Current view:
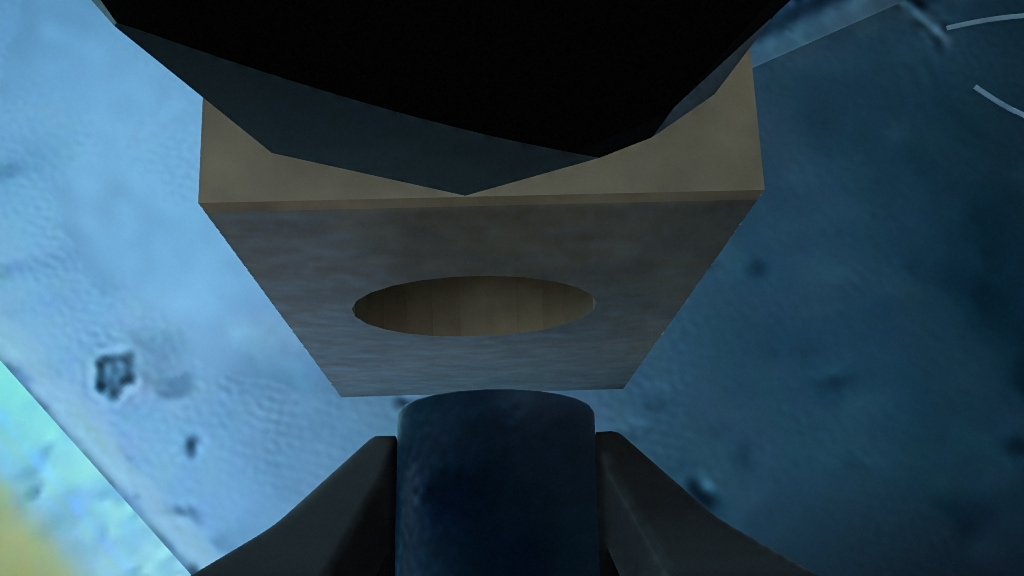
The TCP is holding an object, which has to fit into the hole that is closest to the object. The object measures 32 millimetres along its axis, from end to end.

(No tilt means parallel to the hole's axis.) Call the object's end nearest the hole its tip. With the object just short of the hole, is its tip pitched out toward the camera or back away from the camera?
Back away from the camera
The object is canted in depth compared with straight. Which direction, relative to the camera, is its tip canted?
Away from the camera
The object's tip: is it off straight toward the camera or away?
Away, by 4°.
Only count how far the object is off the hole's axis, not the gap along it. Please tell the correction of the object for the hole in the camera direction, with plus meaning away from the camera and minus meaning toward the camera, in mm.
-7.7 mm
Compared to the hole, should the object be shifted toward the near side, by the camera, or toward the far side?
Toward the near side, 7.7 mm.
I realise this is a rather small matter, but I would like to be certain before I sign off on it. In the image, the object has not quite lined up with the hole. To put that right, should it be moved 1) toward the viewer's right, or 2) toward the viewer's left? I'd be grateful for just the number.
2
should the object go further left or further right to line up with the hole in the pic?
further left
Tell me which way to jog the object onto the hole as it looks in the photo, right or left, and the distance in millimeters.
Left, 2.2 millimeters
